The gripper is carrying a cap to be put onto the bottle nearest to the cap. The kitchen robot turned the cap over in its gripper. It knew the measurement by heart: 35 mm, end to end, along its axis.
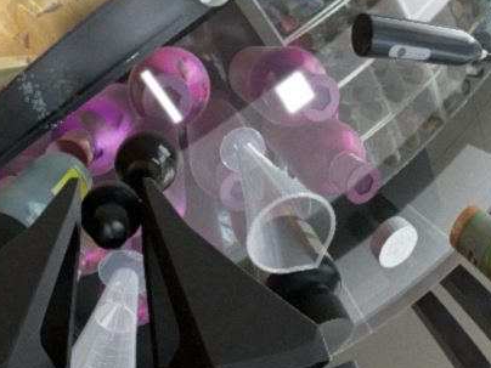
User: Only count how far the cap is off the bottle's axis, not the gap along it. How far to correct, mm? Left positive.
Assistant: -8.0 mm
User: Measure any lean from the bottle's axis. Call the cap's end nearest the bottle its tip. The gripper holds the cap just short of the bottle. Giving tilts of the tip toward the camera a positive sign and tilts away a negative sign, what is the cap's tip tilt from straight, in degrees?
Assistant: -16.8°
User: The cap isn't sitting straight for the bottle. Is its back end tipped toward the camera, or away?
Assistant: Toward
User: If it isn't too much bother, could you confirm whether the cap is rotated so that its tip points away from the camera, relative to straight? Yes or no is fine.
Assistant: Yes
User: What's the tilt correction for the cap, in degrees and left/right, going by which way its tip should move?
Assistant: 5.5° right
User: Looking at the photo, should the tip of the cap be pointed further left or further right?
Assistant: It should be pointed further right.
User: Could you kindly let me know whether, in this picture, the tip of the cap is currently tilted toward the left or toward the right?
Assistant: The tip is tilted toward the left.
